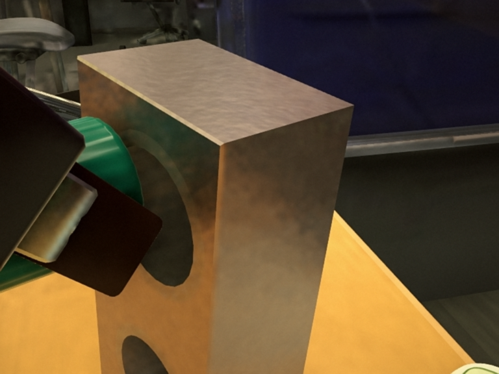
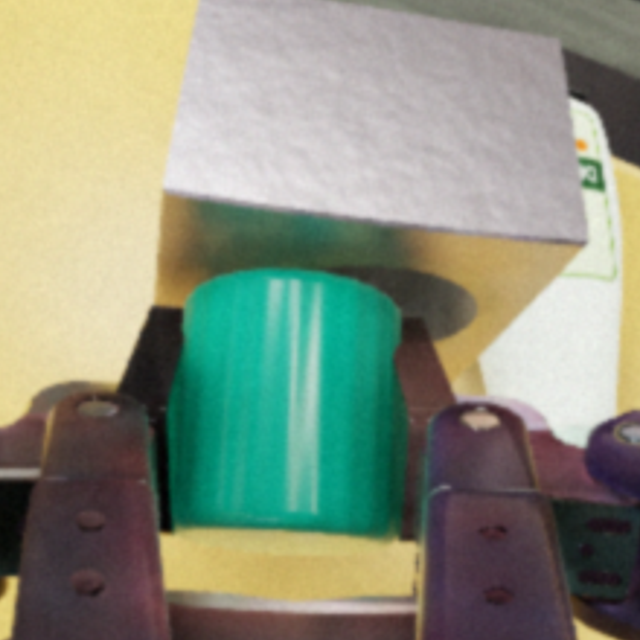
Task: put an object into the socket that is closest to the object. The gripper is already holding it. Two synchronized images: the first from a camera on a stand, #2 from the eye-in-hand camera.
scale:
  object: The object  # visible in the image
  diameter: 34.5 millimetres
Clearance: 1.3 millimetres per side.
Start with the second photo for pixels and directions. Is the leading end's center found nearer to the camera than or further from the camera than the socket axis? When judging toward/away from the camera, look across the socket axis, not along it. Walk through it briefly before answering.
The second photo: leading end at (293, 309), socket at (367, 312)
The first photo: leading end at (110, 180), socket at (150, 217)
Let g be the gap along the axis, d the offset away from the second photo's camera, and s the offset to the right in the second photo
s ≈ -12.3 mm
In the second photo it looks -0.2 mm out along the axis: 0.92 g + 0.39 d + 0.02 s = -0.2
In the first photo it looks -12.6 mm across the axis (down is positive): 0.88 d + 0.47 s = -12.6
Solving: g = 3.3 mm, d = -7.7 mm
So: nearer
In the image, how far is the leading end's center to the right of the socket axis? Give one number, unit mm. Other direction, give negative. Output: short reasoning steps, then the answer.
Leading end at (293, 309), socket at (367, 312)
Gap along the axis ≈ 3.3 mm
Pushed straight in, it lands at (294, 291)
Its miss has a component of 74.5 px to the left
Scale that way ≈ 6.05 px/mm
Offset = 74.5 / 6.05 = 12.3 mm
So: -12.3
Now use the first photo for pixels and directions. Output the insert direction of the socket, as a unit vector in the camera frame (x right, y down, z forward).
[0.75, -0.28, 0.60]
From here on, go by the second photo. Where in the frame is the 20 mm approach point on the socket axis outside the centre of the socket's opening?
(365, 424)
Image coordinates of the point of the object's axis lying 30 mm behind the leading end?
(283, 490)
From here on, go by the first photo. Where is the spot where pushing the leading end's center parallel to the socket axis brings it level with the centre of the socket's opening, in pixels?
(122, 177)
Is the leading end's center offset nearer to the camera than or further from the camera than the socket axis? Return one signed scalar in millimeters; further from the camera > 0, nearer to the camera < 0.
7.9
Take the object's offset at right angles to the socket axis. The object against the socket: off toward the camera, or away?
away
